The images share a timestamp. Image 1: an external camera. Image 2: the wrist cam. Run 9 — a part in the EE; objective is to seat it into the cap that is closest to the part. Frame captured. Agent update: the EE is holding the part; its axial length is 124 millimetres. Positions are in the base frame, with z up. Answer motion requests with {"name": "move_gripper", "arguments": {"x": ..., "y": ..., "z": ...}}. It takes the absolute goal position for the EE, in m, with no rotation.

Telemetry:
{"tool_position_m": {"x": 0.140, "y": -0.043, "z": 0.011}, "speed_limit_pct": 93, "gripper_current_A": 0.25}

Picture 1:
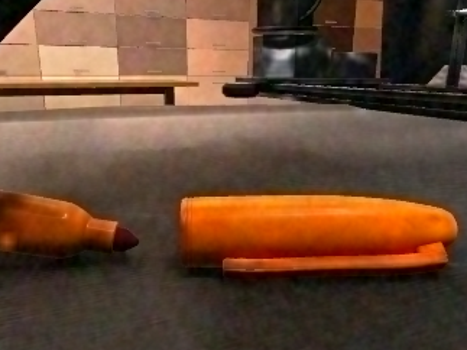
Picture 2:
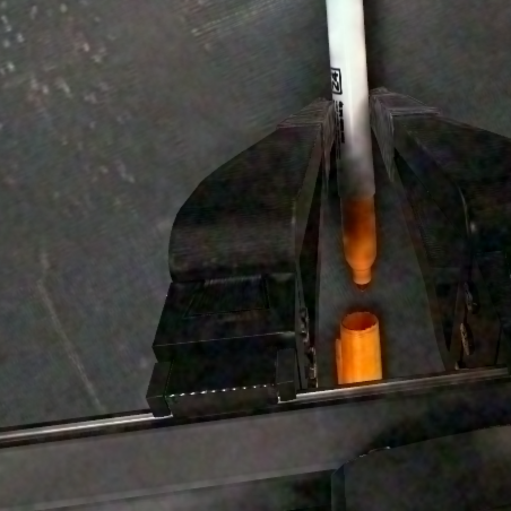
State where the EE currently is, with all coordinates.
{"x": 0.140, "y": -0.043, "z": 0.011}
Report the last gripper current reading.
0.25 A
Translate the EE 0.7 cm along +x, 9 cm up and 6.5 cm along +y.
{"name": "move_gripper", "arguments": {"x": 0.147, "y": 0.022, "z": 0.101}}
